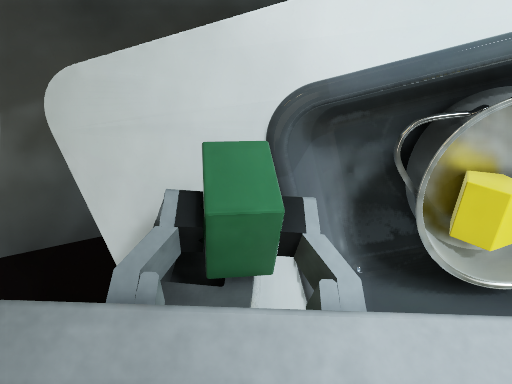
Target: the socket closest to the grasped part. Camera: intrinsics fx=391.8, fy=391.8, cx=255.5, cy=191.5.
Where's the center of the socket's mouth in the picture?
(198, 243)
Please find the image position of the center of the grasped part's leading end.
(236, 239)
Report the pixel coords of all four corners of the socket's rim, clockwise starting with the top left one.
(177, 207), (237, 212), (223, 287), (152, 280)
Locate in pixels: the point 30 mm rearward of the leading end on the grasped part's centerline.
(239, 186)
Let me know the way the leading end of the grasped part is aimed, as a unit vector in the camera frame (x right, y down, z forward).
[-0.07, 0.72, 0.69]
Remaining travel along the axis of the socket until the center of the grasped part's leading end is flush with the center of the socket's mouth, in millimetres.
3.6 mm
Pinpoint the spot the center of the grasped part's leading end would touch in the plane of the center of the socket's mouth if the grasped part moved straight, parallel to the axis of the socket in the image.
(236, 244)
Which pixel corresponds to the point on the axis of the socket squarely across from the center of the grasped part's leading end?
(197, 238)
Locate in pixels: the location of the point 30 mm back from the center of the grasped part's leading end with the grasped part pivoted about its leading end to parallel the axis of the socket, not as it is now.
(234, 186)
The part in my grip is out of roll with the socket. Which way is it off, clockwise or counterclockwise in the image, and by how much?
Counterclockwise, by 12°.
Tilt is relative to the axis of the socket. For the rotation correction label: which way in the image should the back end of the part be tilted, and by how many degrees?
Left, 3°
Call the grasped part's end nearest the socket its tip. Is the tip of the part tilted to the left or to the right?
The tip is tilted to the left.
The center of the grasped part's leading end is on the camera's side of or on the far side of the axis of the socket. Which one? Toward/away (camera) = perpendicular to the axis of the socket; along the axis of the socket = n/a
camera's side
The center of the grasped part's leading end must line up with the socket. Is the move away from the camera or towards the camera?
away
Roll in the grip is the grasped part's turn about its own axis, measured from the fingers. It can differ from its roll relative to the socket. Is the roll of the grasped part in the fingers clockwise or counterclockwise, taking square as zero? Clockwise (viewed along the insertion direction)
counterclockwise
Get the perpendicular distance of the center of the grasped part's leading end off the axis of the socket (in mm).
16.0 mm
